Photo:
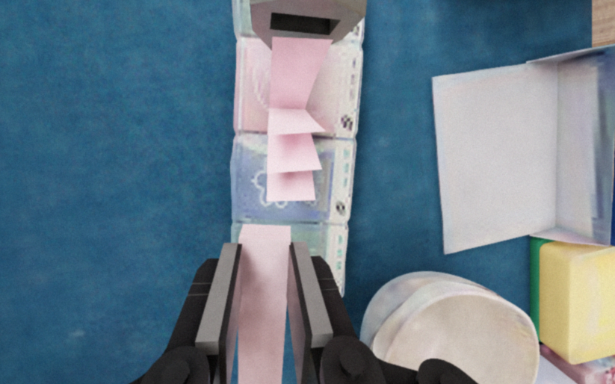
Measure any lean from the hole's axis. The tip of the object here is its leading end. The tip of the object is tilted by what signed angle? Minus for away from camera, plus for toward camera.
+8°

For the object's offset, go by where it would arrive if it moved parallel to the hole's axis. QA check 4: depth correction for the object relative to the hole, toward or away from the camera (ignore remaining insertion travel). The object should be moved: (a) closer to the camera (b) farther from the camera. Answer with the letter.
a

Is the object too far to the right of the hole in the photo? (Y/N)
N
